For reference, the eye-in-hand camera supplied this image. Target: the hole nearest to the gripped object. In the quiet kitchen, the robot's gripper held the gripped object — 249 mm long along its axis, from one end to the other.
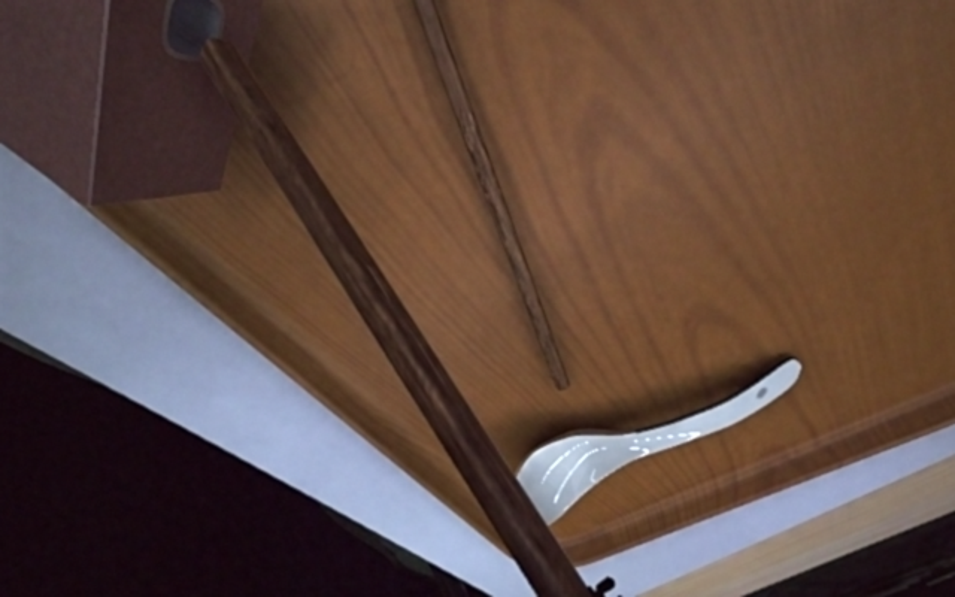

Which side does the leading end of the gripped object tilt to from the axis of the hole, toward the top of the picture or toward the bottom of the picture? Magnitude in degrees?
20° up
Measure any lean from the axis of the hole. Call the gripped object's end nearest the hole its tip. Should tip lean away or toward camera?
toward
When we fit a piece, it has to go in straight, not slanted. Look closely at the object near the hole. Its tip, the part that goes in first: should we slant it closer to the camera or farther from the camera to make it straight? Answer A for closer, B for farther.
A
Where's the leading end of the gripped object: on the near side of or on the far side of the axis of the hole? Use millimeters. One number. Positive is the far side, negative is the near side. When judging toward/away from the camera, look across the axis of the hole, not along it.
-4
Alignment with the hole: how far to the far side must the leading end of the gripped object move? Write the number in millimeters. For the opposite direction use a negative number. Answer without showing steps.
4
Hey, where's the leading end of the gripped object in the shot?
(216, 50)
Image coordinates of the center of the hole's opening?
(194, 27)
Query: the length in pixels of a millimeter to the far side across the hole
4.6
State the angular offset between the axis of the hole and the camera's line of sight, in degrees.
43
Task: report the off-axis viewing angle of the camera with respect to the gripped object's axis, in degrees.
42
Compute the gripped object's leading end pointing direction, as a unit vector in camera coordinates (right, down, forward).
[-0.56, -0.80, 0.22]
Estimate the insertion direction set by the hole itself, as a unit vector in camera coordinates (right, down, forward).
[-0.82, -0.55, 0.16]
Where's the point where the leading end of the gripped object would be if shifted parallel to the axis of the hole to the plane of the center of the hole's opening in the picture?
(174, 24)
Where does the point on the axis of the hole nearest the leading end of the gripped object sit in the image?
(235, 52)
